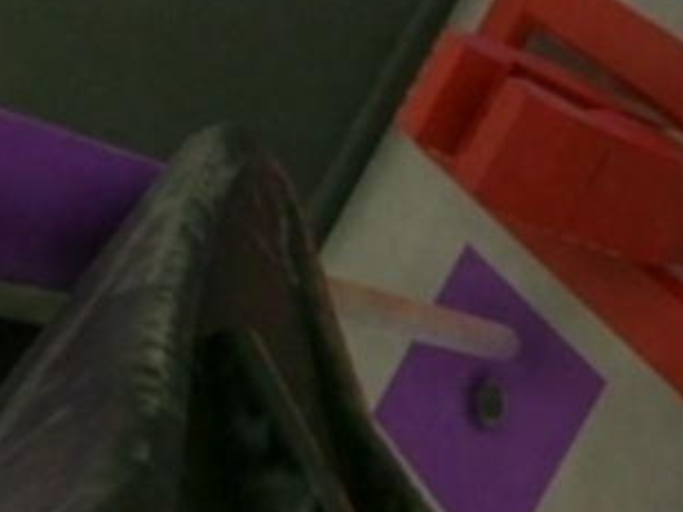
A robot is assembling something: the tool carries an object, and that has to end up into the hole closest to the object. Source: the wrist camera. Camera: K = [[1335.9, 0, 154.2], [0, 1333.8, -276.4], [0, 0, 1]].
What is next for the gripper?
Swing the object's tail end 16.2 degrees to the far side, pivoting on its leading end. Shift the object 9 mm toward the bottom of the picture and 8 mm to the far side. Then push it straight in.
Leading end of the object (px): (512, 345)
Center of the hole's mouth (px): (480, 400)
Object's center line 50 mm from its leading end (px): (348, 302)
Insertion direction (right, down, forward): [0.79, 0.39, 0.47]
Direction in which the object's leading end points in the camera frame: [0.60, 0.43, 0.68]
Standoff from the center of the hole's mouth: 3 mm
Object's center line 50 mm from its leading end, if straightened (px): (268, 282)
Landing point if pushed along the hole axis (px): (526, 349)
